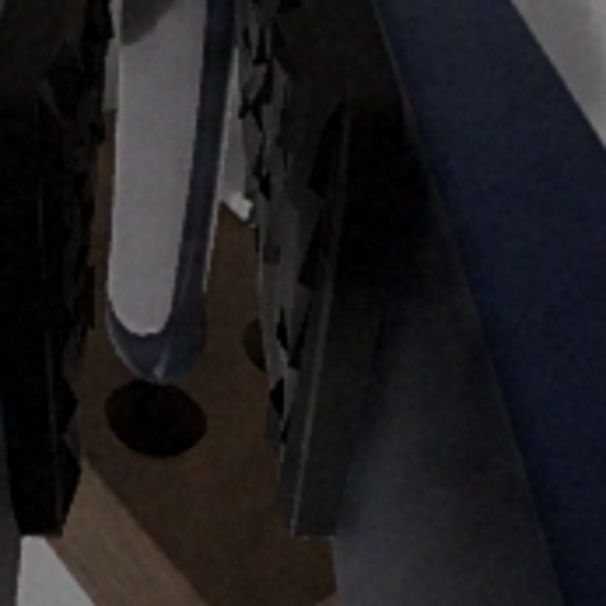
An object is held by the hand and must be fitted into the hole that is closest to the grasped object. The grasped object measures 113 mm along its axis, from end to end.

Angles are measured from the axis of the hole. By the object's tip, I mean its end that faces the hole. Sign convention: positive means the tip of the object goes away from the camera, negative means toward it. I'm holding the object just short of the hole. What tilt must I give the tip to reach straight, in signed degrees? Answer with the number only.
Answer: -7.6
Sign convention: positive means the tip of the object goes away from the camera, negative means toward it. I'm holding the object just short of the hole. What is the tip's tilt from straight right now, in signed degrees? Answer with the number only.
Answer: 7.6
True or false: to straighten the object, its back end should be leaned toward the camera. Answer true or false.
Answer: false
